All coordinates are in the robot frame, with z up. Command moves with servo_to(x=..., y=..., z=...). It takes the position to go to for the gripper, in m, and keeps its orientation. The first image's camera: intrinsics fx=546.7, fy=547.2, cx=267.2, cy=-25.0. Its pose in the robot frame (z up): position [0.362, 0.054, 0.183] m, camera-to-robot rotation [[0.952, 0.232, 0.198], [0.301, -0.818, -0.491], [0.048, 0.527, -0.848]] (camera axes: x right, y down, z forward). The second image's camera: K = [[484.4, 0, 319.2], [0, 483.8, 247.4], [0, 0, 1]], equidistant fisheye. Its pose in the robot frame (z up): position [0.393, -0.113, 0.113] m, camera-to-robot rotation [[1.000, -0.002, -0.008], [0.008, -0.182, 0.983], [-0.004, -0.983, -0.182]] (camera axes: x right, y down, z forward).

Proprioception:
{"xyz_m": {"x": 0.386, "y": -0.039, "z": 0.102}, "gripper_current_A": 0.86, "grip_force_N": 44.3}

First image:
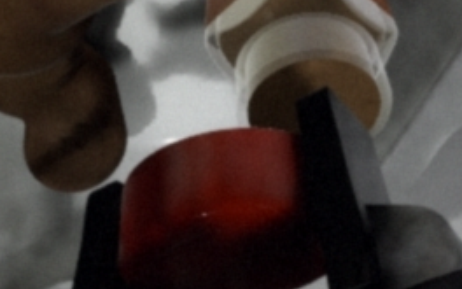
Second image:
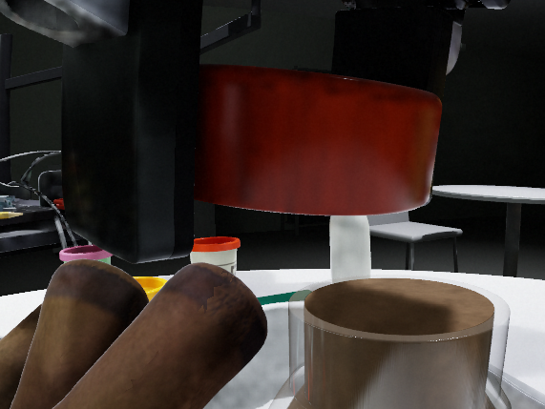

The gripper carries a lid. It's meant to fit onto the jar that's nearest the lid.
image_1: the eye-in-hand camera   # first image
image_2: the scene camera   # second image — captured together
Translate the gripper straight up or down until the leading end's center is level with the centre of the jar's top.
servo_to(x=0.386, y=-0.039, z=0.081)
